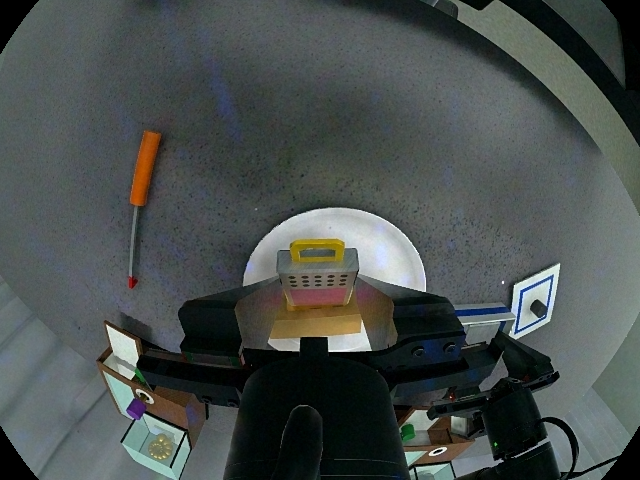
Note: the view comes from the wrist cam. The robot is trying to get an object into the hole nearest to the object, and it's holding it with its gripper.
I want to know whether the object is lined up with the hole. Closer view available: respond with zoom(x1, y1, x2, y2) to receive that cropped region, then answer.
zoom(250, 150, 410, 310)
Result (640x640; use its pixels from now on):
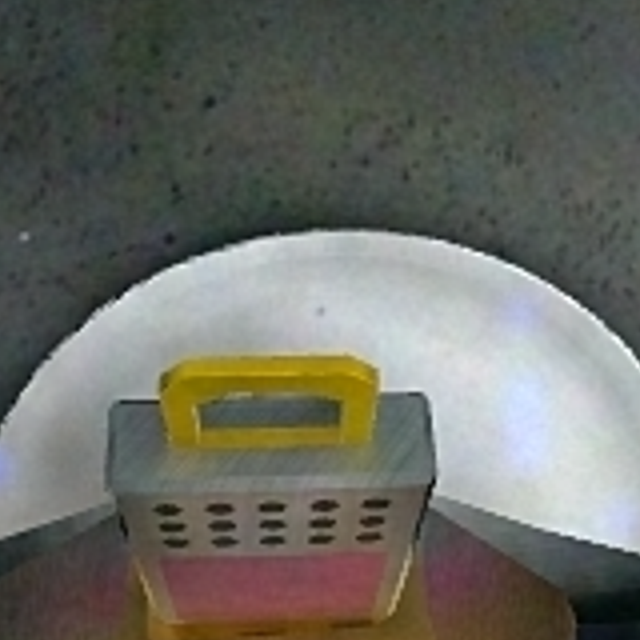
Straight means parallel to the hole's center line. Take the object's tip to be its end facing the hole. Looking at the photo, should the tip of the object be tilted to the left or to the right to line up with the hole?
To the right.
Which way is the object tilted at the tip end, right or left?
Left
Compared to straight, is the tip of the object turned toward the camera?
No
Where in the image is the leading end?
(274, 587)
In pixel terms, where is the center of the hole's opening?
(263, 598)
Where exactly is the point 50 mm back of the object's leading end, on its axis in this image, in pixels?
(271, 492)
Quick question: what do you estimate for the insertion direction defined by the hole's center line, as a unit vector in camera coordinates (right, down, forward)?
[0.11, 0.62, 0.77]
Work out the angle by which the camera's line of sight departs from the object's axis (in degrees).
18.7 deg
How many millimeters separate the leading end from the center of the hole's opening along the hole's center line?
5 mm
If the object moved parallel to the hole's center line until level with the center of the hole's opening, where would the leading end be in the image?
(276, 597)
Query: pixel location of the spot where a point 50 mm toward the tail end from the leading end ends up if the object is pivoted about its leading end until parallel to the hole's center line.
(240, 460)
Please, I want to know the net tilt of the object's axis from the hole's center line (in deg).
9.5 deg
